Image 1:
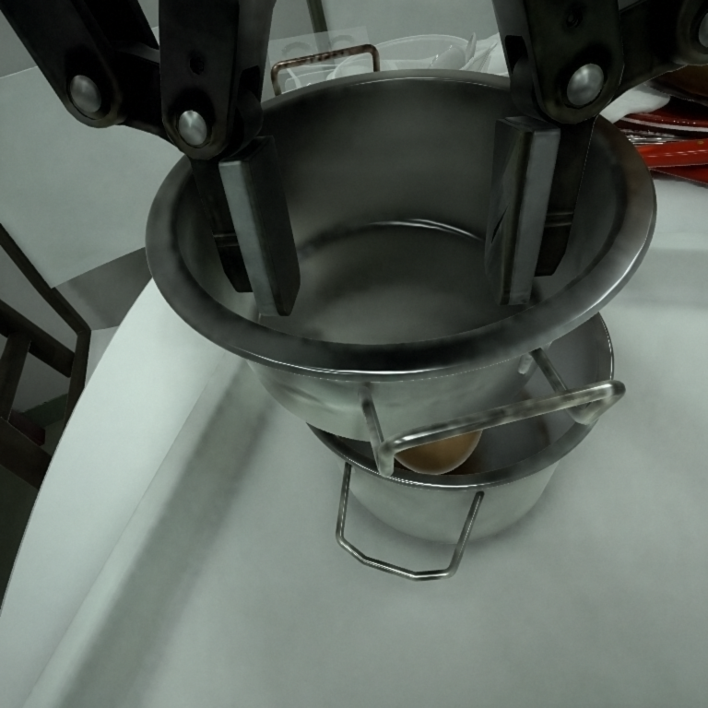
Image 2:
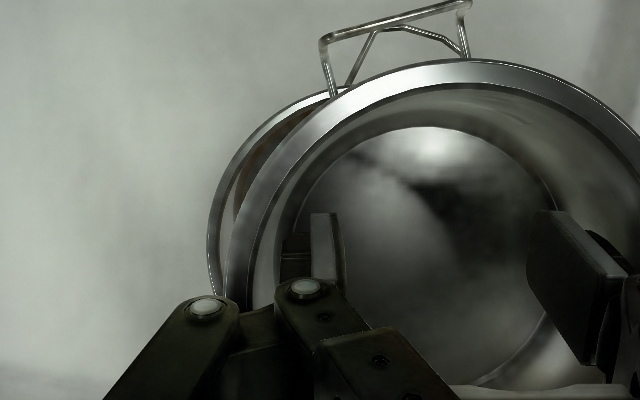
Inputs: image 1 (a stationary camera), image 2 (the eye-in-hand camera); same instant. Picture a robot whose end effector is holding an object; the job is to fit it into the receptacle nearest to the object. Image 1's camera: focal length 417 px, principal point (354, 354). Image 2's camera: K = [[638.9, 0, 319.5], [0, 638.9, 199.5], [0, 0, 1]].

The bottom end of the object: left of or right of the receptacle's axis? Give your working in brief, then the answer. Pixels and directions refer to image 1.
Leading end at (391, 312), receptacle at (438, 335)
Gap along the axis ≈ 10.1 mm
Pushed straight in, it lands at (394, 334)
Its miss has a component of 43.8 px left
Scale that way ≈ 3.24 px/mm
Offset = 43.8 / 3.24 = 13.5 mm
Answer: left
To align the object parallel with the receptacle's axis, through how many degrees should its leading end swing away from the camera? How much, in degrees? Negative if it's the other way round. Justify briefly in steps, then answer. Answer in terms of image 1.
If it were straight, the object would be seen about 44° from end-on
It's seen about 41° from end-on
Its back end leans 44 - 41 = 3° closer to the camera, so its leading end points farther from the camera
Answer: -3
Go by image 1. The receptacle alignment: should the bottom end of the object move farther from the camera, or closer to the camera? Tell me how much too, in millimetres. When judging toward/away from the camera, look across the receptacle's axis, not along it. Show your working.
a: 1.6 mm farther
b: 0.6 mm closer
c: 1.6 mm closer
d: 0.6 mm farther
Image 1: leading end at (391, 312), receptacle at (438, 335)
Image 2: leading end at (422, 260), receptacle at (370, 248)
Let g be the gap along the axis, d the offset away from image 1's camera, and s the offset to the right in image 1
s ≈ -13.5 mm
In image 1 it looks 6.9 mm out along the axis: 0.65 g + 0.76 d + 0.06 s = 6.9
In image 2 it looks 10.0 mm across the axis (right is positive): -0.58 d - 0.81 s = 10.0
Solving: g = 10.0 mm, d = 1.6 mm
Answer: c
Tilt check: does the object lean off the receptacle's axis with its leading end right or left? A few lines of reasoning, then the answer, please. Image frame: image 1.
Leading end at (391, 312)
30 mm back along its center line: (386, 230)
If it were straight, that would be at (379, 227)
The difference has a component of 7.3 px right
At about 4.17 px/mm, that's 7.3 / 4.17 = 1.8 mm
Its back end leans asin(1.8 / 30) = 3° that way, so its leading end points left
Answer: left
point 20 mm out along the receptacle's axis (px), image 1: (437, 287)
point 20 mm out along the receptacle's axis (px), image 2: (381, 264)
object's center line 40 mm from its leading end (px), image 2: (455, 294)
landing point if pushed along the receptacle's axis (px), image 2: (414, 252)
